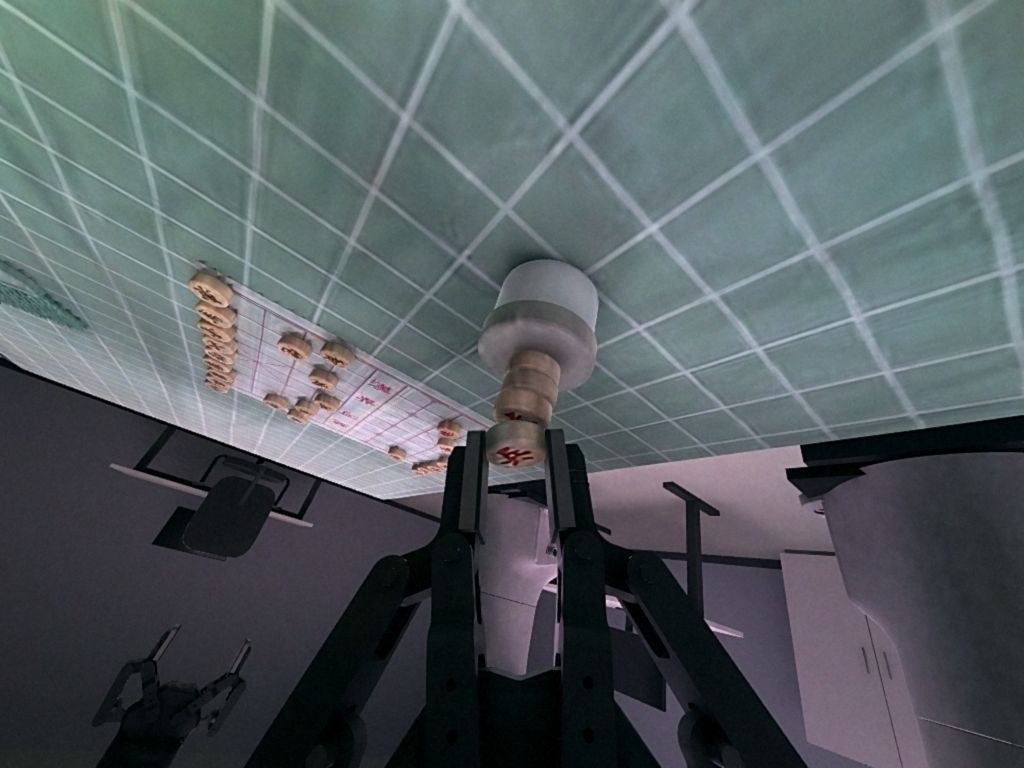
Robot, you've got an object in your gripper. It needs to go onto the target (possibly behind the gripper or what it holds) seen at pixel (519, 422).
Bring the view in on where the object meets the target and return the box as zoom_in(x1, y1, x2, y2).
zoom_in(470, 390, 580, 500)
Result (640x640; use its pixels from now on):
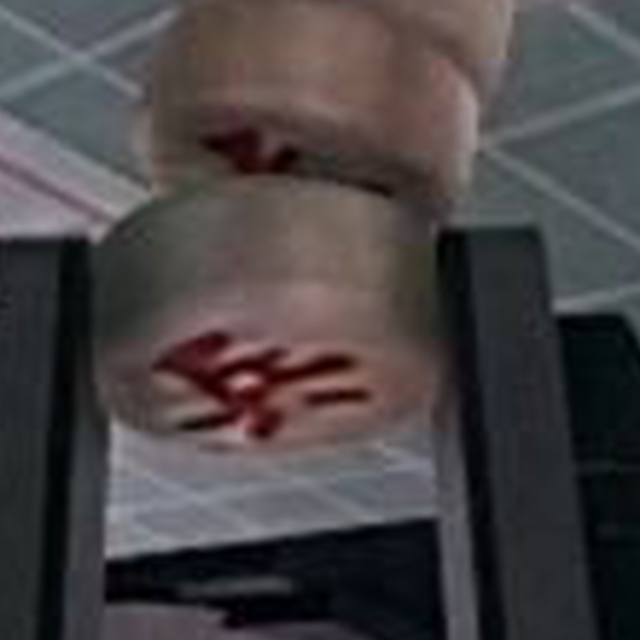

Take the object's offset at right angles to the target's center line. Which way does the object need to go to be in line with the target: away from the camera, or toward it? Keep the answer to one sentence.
It needs to go away from the camera.

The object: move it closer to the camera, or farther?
Farther

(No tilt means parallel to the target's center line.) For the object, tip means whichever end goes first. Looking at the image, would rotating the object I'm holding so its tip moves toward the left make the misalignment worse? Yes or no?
Yes

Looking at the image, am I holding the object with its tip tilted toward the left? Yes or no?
Yes

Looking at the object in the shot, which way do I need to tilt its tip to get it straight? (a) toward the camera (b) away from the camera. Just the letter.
a

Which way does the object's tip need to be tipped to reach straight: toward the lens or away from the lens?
Toward the lens, by 7°.

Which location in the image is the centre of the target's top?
(289, 189)

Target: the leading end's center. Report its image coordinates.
(265, 259)

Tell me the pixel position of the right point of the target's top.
(454, 231)

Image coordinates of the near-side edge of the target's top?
(308, 114)

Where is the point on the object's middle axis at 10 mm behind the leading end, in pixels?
(268, 389)

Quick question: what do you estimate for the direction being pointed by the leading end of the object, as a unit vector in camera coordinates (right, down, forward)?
[-0.01, -0.80, 0.60]

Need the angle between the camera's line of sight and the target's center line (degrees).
65

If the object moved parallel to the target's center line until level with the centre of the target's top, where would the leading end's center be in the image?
(286, 174)
